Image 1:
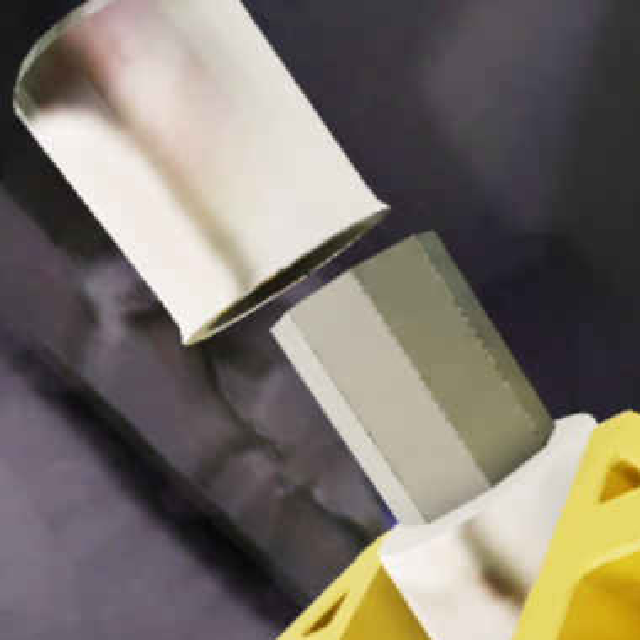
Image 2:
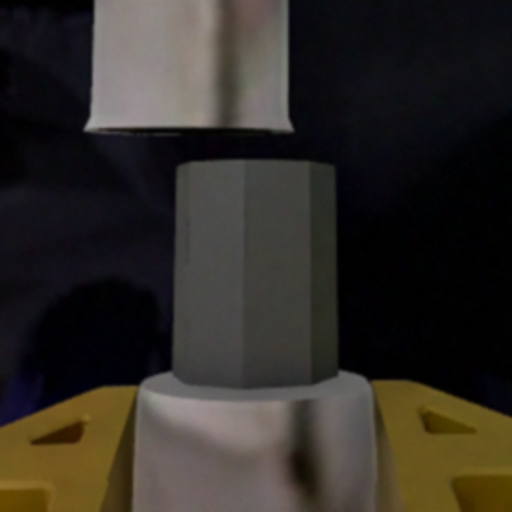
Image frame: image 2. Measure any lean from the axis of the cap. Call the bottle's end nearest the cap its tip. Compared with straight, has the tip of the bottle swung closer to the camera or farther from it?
farther

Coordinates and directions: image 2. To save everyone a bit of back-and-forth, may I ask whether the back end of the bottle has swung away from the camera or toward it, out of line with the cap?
Toward

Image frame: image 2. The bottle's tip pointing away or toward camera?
away

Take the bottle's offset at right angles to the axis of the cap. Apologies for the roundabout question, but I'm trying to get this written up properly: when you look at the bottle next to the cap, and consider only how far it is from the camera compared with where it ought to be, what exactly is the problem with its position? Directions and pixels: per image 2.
It's too close to the camera

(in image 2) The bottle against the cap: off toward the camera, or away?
toward the camera

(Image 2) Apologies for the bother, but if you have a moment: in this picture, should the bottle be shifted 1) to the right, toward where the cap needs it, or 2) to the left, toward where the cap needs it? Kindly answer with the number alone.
2

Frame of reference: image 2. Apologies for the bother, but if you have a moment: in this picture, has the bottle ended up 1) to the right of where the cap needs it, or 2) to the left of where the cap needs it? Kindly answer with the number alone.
1
